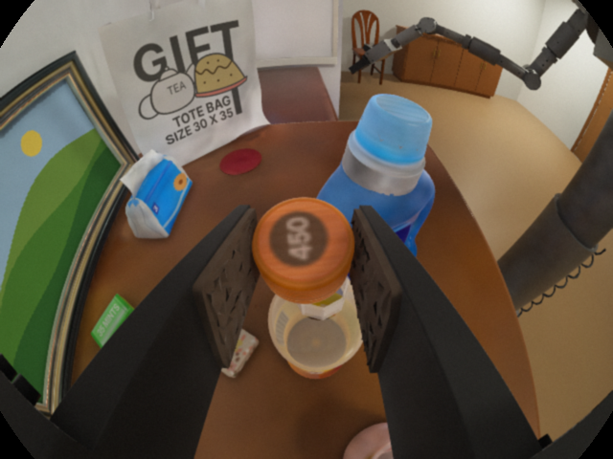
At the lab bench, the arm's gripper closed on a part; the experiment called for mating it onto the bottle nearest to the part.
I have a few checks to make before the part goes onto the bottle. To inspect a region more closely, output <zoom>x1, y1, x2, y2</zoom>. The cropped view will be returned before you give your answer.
<zoom>220, 180, 390, 350</zoom>
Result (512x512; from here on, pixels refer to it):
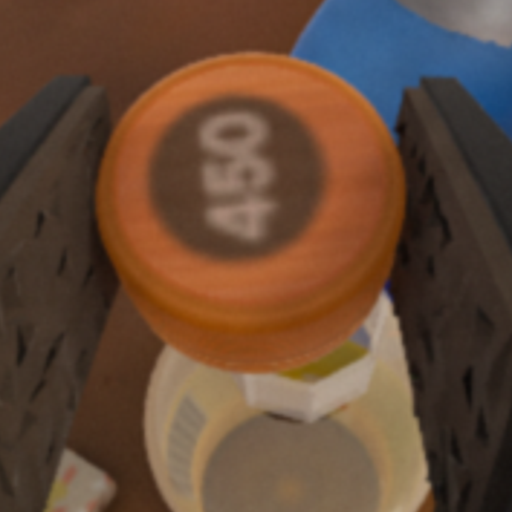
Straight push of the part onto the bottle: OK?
No. Tilt the part's tail end 9 degrees to the far side, pivoting on its lower end. Move the part 6 mm right and 2 mm to the far side. Then push it straight on.
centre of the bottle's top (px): (302, 309)
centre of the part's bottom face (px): (255, 244)
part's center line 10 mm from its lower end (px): (252, 210)
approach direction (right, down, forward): [0.03, 0.60, 0.80]
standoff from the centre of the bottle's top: 24 mm
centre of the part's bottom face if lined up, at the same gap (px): (307, 228)
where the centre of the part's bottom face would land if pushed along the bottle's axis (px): (260, 323)
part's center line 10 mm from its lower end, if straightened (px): (253, 198)
